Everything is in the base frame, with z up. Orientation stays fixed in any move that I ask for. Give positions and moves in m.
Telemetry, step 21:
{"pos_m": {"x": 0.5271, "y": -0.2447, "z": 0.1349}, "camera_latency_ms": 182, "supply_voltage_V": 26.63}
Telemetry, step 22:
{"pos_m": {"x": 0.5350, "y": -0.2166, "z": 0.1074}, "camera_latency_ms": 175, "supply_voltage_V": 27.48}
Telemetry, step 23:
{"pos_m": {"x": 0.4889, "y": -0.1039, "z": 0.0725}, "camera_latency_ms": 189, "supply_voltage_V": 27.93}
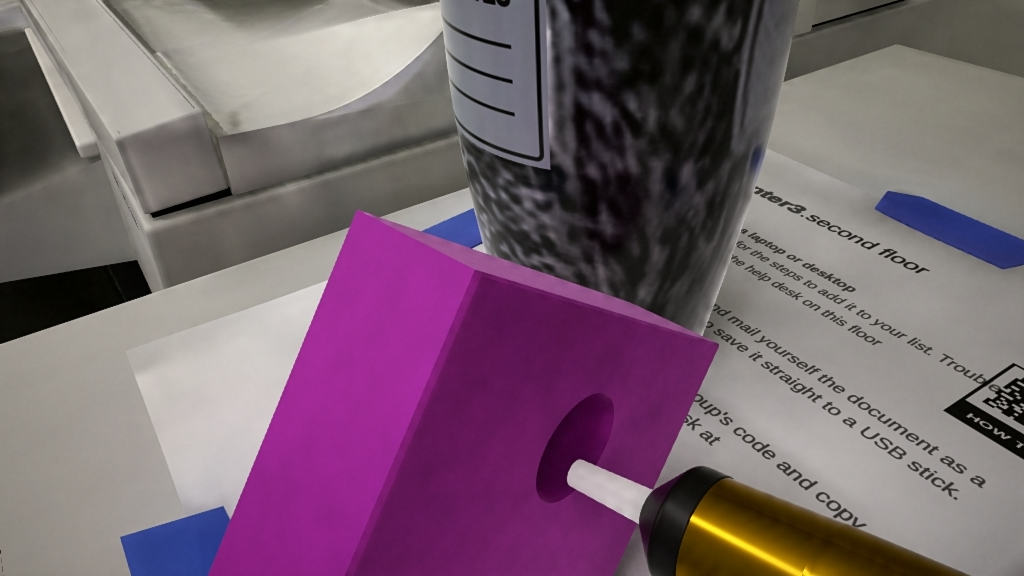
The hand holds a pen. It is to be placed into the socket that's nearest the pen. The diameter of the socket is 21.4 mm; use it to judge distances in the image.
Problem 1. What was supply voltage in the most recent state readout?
27.93 V
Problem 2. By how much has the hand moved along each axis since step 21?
{"x": -0.0382, "y": 0.1408, "z": -0.0624}
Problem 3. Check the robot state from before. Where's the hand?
{"x": 0.4889, "y": -0.1039, "z": 0.0725}
